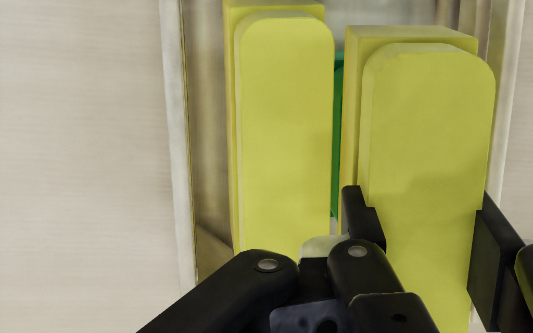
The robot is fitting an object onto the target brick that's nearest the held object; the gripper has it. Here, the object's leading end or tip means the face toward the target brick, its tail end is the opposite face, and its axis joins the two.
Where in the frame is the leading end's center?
(385, 167)
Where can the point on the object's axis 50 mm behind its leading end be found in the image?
(414, 224)
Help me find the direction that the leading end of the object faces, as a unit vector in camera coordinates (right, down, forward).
[0.03, -0.30, 0.95]
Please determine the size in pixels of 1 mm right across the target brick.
2.8
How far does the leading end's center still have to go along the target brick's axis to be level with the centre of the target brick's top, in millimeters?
8 mm
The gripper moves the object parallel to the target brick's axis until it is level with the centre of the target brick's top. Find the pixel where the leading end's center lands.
(379, 159)
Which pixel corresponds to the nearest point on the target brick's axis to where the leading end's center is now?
(384, 166)
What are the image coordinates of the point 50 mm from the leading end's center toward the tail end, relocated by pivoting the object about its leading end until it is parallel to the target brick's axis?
(441, 231)
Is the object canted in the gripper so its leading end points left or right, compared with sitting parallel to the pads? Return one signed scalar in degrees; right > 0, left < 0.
-0.6
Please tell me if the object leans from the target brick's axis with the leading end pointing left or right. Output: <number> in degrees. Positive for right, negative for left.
8.5
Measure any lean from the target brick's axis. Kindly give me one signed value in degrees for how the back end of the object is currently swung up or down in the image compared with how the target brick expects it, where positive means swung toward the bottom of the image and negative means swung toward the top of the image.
-2.5°
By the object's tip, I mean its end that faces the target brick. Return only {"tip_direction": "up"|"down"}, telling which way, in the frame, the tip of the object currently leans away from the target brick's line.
{"tip_direction": "down"}
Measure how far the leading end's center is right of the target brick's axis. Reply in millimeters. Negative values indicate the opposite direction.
0
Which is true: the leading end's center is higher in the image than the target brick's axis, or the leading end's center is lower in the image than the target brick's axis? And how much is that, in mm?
0 mm
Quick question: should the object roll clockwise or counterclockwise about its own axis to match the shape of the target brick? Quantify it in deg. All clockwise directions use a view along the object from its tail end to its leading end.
Counterclockwise, 0.9°
